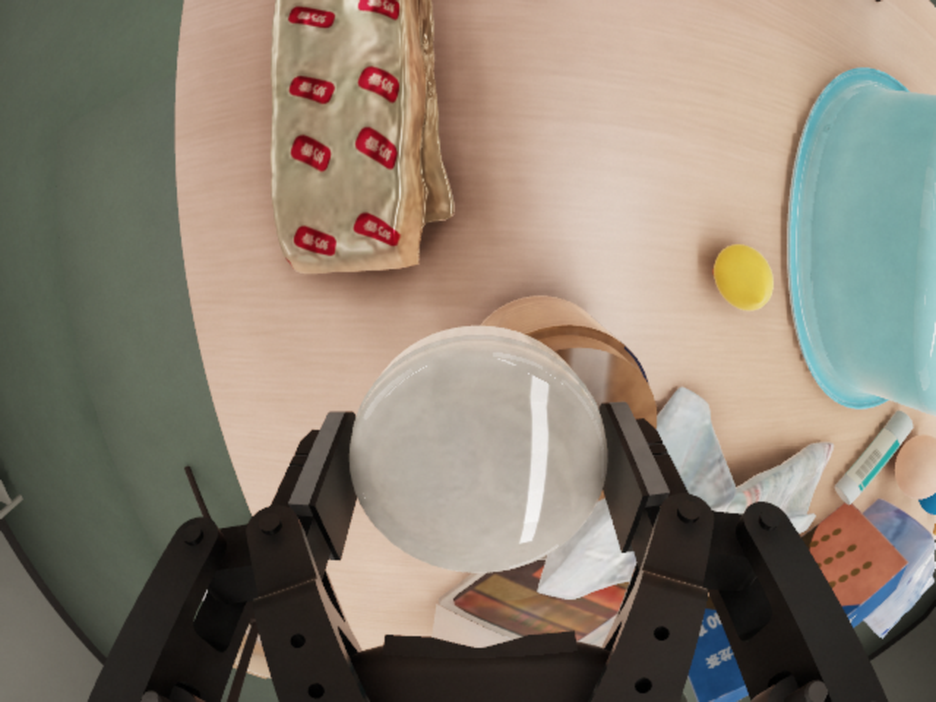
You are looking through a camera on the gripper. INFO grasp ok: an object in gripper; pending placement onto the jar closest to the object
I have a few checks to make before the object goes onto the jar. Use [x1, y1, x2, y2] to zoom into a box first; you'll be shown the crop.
[160, 30, 740, 610]
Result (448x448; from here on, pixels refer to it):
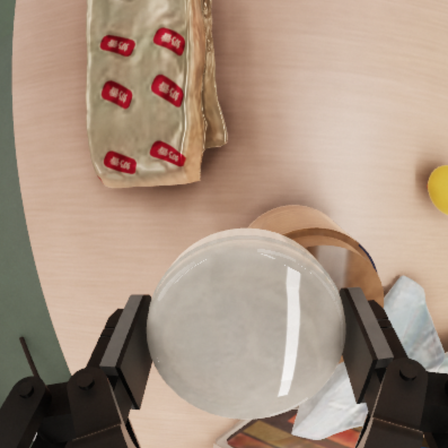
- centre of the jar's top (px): (316, 315)
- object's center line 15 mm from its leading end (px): (246, 335)
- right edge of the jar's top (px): (384, 295)
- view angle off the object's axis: 25°
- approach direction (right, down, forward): [0.00, -0.32, 0.95]
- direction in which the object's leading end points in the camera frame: [0.02, -0.22, 0.98]
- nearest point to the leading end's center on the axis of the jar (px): (319, 322)
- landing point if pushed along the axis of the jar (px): (245, 310)
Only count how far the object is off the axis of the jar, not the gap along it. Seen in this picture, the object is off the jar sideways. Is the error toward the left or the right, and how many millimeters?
Toward the left, 27.8 mm
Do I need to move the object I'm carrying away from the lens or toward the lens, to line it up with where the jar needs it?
I need to move it away from the lens.
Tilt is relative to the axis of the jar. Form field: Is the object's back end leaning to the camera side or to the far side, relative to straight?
The back end leans 6° to the camera side.
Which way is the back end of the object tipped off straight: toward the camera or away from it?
The back end is tipped toward the camera.
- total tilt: 6°
